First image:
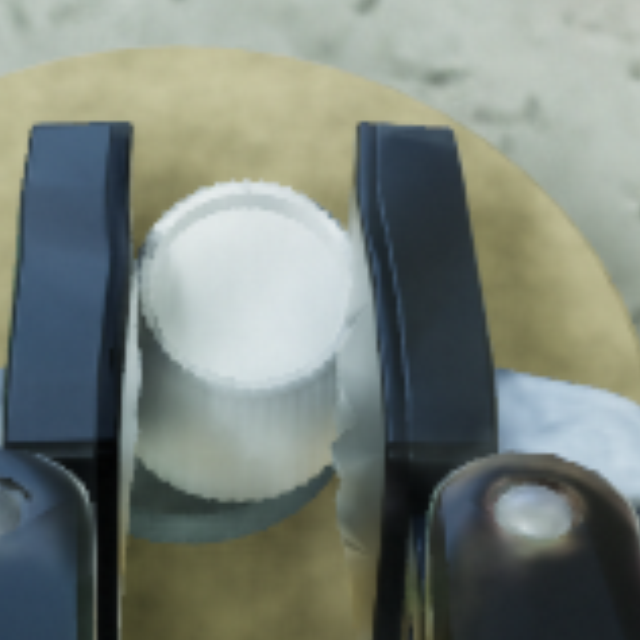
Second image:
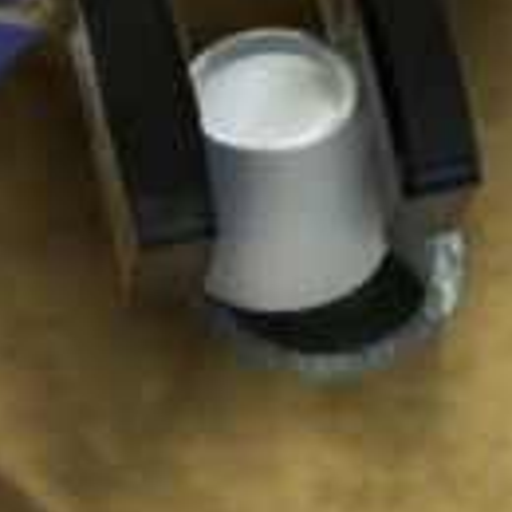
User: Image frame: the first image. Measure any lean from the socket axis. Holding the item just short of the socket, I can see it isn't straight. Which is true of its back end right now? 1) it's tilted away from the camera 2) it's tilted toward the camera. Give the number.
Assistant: 2
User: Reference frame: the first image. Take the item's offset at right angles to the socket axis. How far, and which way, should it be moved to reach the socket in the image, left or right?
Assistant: 3 mm left
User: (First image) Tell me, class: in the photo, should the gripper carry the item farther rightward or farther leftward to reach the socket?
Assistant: It should carry it farther leftward.
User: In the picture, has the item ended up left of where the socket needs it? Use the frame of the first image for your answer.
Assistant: No
